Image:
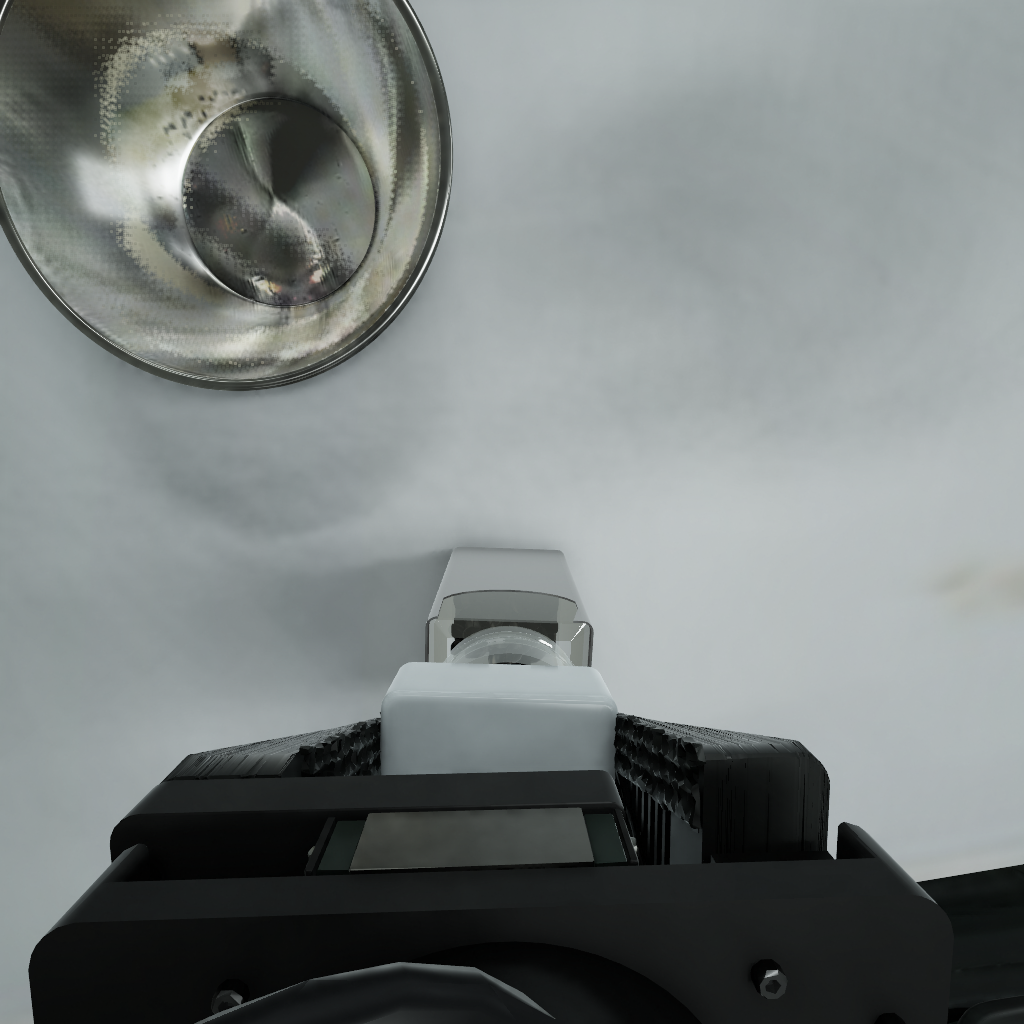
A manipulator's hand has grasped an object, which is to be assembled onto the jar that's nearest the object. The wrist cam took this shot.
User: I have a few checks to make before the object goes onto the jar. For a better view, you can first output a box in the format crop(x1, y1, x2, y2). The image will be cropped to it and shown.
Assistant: crop(370, 560, 750, 940)
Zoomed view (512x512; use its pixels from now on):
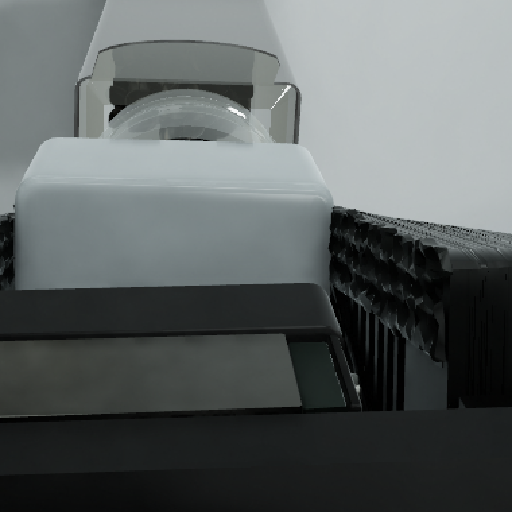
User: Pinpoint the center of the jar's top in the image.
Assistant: (184, 228)
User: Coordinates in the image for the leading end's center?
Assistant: (171, 275)
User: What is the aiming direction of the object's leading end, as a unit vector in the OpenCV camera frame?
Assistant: [-0.02, -0.05, 1.00]
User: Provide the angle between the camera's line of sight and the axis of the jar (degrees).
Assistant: 31
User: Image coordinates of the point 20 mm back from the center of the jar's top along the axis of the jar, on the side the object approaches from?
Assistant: (185, 280)
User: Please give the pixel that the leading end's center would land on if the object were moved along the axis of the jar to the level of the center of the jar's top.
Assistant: (172, 230)
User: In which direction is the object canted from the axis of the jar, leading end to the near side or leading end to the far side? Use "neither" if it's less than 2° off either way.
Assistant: Far side
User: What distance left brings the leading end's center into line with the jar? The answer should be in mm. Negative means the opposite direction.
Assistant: -3
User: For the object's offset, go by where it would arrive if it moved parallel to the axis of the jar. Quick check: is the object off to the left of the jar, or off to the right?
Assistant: It's off to the left.
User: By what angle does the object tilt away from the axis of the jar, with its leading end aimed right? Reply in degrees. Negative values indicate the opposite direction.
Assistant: 0
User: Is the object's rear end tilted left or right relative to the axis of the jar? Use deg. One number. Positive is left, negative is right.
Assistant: 0
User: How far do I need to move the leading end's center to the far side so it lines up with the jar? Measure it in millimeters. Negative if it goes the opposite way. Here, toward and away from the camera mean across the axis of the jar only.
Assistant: -1
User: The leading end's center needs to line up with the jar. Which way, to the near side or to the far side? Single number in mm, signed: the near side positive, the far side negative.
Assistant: 1
